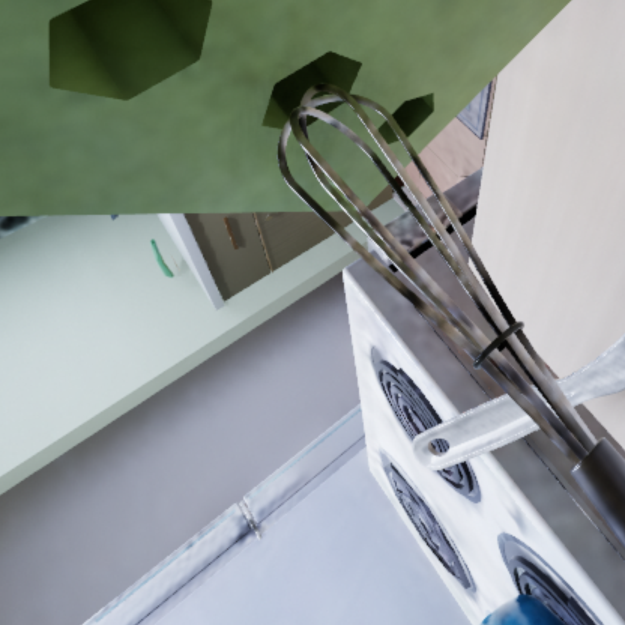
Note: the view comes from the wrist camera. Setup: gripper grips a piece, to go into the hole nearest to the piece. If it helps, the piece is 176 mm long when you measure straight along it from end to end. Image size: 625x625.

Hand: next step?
Swing the piece's back end 3° away from the viewer, pivoting on its leading end. Shift the piece 2.2 mm to the right and 5.7 mm away from the viewer. Then push it straight in.
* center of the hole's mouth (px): (313, 93)
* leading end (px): (302, 101)
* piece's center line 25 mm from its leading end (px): (394, 215)
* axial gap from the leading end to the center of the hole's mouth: 3.3 mm
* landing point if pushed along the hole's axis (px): (291, 86)
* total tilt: 3°
